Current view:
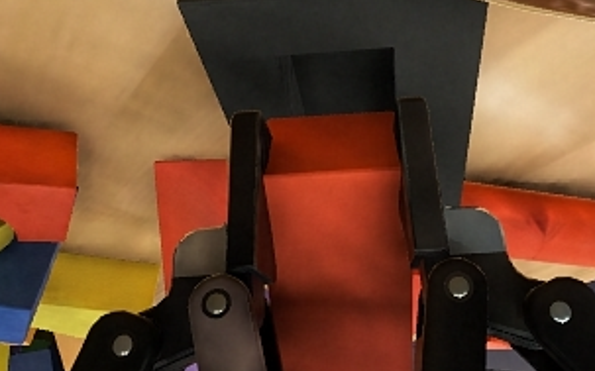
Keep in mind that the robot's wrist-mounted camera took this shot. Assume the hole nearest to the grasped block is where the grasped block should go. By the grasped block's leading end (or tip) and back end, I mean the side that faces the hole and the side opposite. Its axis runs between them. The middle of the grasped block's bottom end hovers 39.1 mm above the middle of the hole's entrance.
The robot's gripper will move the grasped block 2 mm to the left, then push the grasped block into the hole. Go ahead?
Not yet. That move goes the wrong way. Swing the grasped block's back end 2° to the left and 28° further from the camera, pivoting on its leading end. Roll it 3° anticlockwise, as seen from its back end. Move the grasped block 2 mm to the right. Then guide it straight in.
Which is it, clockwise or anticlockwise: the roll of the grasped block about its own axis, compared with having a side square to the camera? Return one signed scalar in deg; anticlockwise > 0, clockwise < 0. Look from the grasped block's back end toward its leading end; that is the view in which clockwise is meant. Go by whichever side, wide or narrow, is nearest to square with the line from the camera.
1
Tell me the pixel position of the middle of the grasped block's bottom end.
(338, 224)
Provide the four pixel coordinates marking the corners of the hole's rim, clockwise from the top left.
(273, 56), (394, 47), (399, 185), (311, 190)
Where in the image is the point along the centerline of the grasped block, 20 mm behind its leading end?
(339, 261)
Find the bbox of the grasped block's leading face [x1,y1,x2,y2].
[267, 110, 396, 318]
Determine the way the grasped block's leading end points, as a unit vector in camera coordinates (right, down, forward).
[-0.05, -0.43, 0.90]
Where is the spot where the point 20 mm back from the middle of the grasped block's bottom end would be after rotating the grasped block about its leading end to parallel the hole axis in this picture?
(337, 282)
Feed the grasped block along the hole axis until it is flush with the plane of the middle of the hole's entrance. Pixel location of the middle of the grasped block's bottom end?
(339, 130)
